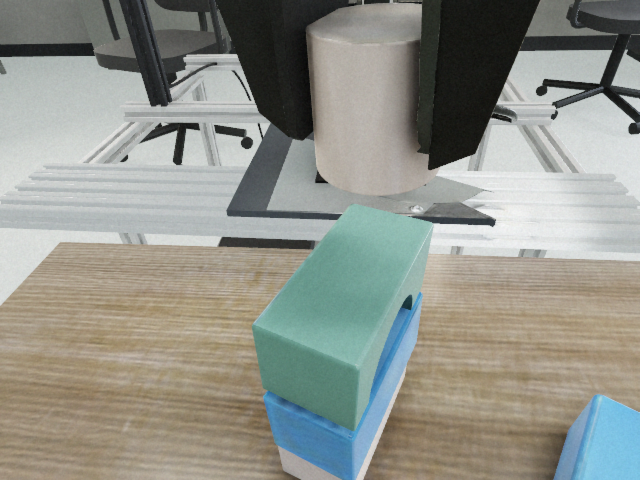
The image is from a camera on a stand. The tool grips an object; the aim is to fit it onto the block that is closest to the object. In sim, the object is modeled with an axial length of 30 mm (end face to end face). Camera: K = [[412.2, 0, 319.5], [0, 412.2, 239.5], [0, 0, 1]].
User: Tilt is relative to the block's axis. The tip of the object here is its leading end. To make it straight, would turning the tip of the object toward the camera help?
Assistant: Yes

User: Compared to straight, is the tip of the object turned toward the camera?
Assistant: No

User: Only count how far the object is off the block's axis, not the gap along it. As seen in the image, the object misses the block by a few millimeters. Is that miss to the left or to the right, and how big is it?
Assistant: To the right, 5 mm

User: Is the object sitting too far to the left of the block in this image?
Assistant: No

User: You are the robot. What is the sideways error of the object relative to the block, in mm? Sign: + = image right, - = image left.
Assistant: +5 mm
